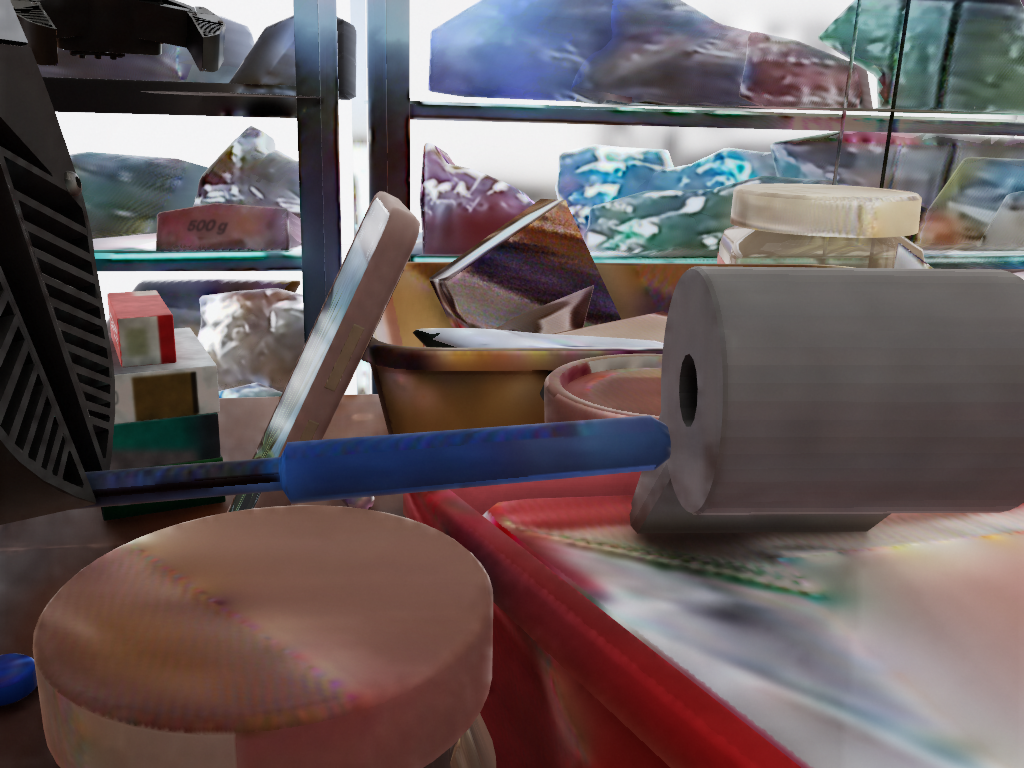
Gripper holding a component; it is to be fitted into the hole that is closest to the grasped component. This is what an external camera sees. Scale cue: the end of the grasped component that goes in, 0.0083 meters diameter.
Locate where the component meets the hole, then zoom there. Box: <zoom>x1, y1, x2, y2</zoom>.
<zoom>450, 230, 820, 600</zoom>
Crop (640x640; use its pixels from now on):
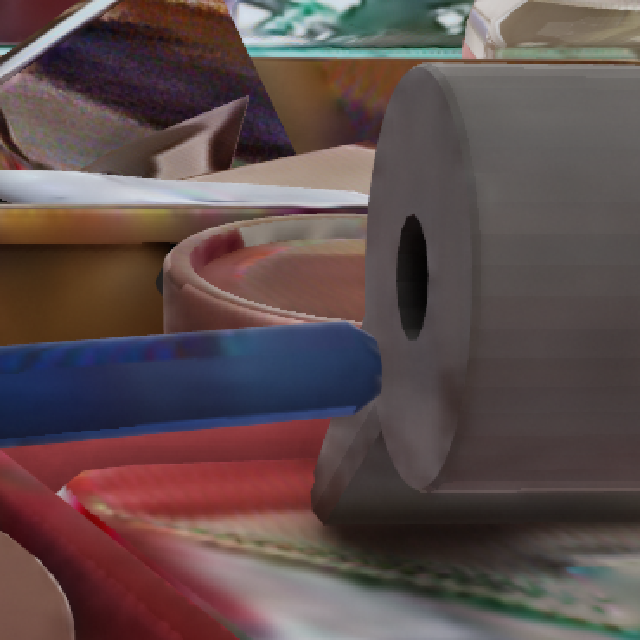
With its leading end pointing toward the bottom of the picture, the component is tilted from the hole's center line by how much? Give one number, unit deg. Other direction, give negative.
-5
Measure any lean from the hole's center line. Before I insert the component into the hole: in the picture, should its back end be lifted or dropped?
Lifted
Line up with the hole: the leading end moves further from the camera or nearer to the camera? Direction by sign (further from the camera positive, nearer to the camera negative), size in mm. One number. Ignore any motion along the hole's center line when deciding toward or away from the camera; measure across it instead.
5.0
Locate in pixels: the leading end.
x=375, y=365
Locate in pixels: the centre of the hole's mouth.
x=411, y=277
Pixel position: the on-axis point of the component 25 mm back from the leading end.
x=73, y=390
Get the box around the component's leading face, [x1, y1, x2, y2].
[365, 324, 385, 406]
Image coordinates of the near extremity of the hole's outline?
x=428, y=275
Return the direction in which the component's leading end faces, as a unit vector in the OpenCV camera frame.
[1.00, -0.08, 0.06]
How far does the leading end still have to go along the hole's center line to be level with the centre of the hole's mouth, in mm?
4.4 mm
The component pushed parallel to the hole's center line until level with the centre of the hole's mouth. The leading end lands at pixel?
x=427, y=365
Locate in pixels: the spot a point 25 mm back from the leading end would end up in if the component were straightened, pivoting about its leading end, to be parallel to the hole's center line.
x=73, y=366
